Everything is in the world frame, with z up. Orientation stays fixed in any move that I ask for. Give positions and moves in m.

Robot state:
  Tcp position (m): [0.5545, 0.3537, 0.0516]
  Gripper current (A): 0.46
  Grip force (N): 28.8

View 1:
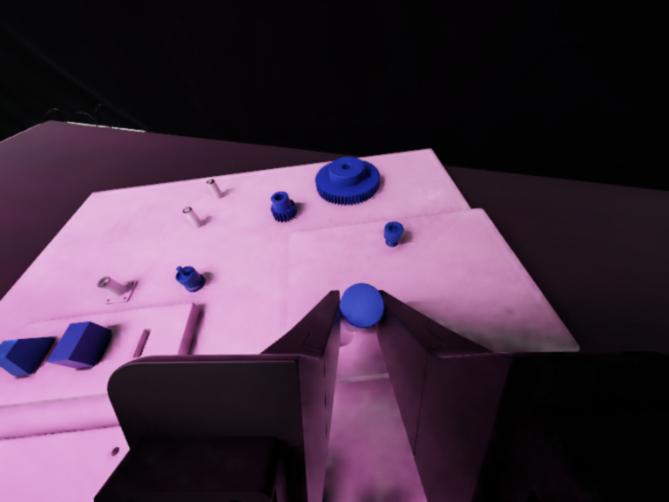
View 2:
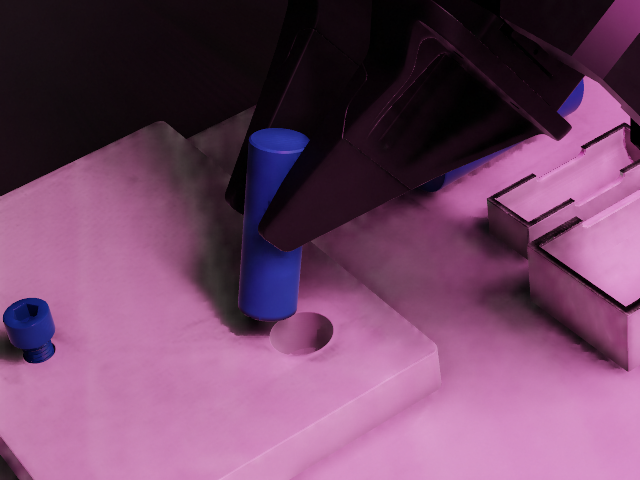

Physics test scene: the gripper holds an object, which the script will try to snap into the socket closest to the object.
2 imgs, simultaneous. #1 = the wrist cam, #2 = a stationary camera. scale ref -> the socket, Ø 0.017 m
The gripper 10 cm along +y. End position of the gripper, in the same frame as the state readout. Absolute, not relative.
[0.5545, 0.4537, 0.0516]
